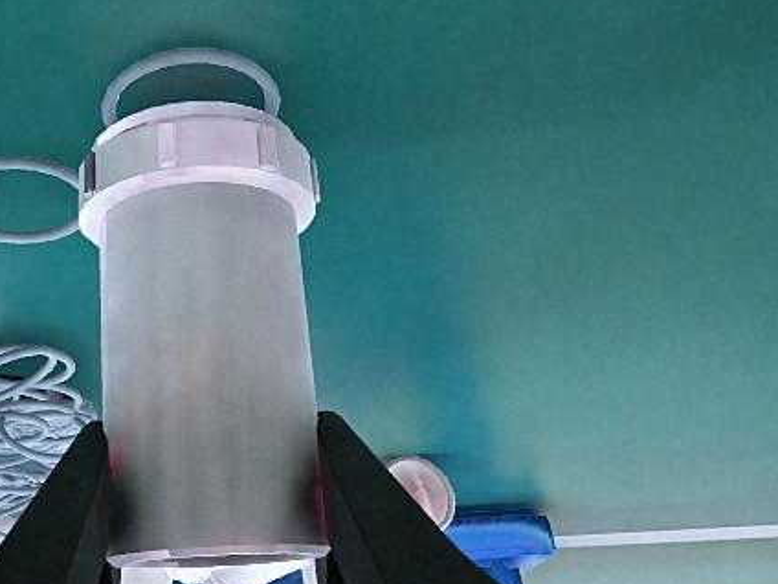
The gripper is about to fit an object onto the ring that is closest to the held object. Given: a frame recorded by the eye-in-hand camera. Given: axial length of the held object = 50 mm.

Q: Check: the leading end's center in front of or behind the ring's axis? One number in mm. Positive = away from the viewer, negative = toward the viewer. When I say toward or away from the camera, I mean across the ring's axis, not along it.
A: -1.7
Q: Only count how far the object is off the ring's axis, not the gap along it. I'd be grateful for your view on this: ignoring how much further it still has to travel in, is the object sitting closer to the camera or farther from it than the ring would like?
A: closer
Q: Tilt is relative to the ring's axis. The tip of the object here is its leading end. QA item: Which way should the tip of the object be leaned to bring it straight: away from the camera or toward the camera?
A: The tip should be leaned 7° away from the camera.
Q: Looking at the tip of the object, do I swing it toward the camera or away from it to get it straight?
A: Away
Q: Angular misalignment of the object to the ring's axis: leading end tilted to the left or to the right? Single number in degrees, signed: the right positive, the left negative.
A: 0
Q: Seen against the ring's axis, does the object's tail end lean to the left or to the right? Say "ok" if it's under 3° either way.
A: ok
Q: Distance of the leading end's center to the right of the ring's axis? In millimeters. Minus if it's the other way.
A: -0.1
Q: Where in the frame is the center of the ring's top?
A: (190, 114)
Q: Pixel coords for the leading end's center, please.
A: (192, 150)
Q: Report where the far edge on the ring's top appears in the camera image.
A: (194, 164)
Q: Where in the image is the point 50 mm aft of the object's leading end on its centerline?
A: (218, 557)
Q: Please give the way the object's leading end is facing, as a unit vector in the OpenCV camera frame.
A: [-0.04, -0.92, 0.39]
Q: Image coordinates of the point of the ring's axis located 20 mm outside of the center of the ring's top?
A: (200, 243)
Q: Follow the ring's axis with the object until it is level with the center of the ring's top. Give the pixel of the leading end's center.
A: (189, 106)
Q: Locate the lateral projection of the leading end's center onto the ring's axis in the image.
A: (193, 157)
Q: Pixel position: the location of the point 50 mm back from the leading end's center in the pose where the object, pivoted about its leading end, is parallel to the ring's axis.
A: (221, 549)
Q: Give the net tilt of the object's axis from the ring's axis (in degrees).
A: 7°
